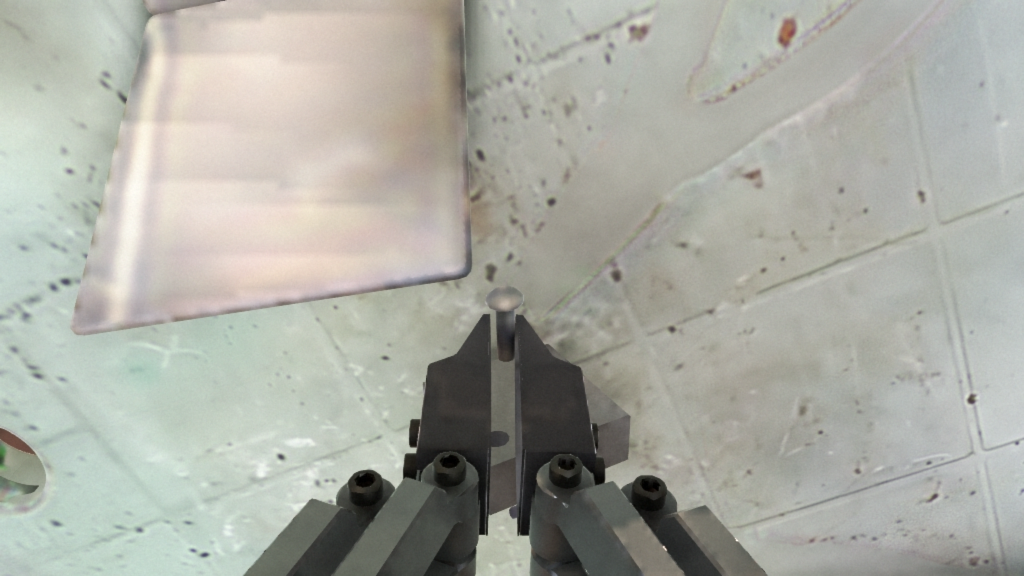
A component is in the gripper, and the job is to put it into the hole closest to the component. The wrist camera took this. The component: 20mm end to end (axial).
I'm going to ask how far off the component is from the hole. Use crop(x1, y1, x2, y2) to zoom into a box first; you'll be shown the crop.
crop(370, 220, 660, 510)
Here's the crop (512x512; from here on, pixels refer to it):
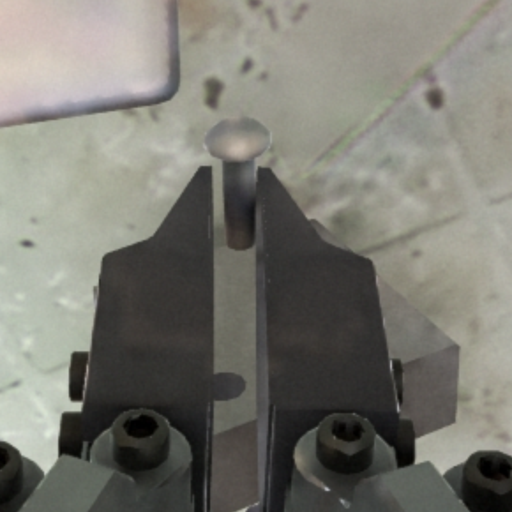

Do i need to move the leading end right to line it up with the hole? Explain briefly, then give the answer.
Leading end at (241, 240), hole at (223, 386)
Gap along the axis ≈ 27.4 mm
Pushed straight in, it lands at (247, 391)
Its miss has a component of 23.2 px right
Scale that way ≈ 6.49 px/mm
Offset = 23.2 / 6.49 = 3.6 mm
Final answer: no

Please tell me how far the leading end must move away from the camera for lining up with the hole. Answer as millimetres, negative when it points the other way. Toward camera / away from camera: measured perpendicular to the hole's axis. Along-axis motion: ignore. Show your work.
Leading end at (241, 240), hole at (223, 386)
Gap along the axis ≈ 27.4 mm
Pushed straight in, it lands at (247, 391)
Its miss has a component of 6.7 px towards the camera
Scale that way ≈ 4.15 px/mm
Offset = 6.7 / 4.15 = 1.6 mm
Final answer: +1.6

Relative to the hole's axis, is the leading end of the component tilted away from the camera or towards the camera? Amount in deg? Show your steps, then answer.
Leading end at (241, 240)
20 mm back along its center line: (238, 128)
If it were straight, that would be at (236, 116)
The difference has a component of 10.2 px towards the camera
At about 3.34 px/mm, that's 10.2 / 3.34 = 3.1 mm
Its rear end leans asin(3.1 / 20) = 9° that way, so its leading end points away from the camera
Final answer: away, 9 degrees

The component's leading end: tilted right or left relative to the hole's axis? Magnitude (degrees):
0 degrees

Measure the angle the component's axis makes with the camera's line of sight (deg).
49 degrees

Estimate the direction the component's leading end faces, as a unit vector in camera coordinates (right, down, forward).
[0.02, 0.81, 0.58]

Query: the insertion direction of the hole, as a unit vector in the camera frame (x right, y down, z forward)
[0.03, 0.89, 0.45]
